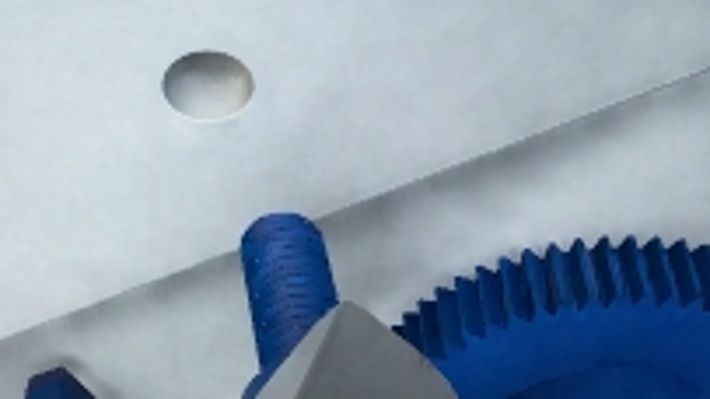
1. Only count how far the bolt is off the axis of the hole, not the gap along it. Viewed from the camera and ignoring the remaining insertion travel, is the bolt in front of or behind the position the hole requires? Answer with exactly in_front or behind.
behind

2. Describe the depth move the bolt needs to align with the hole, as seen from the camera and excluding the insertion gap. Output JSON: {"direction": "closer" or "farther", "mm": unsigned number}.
{"direction": "closer", "mm": 8.7}

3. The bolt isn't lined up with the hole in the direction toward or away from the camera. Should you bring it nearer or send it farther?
Nearer

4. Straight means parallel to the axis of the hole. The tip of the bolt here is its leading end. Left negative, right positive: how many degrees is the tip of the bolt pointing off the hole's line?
-6°

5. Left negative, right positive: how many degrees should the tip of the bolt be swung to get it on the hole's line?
6°

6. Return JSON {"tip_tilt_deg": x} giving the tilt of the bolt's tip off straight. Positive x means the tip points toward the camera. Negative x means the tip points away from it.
{"tip_tilt_deg": -6}

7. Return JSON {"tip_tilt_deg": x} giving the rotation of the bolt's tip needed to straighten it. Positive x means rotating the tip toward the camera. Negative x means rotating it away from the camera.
{"tip_tilt_deg": 6}

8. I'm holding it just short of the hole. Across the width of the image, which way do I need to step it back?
To the left.

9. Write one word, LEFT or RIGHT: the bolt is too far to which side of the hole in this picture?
RIGHT

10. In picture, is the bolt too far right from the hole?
Yes
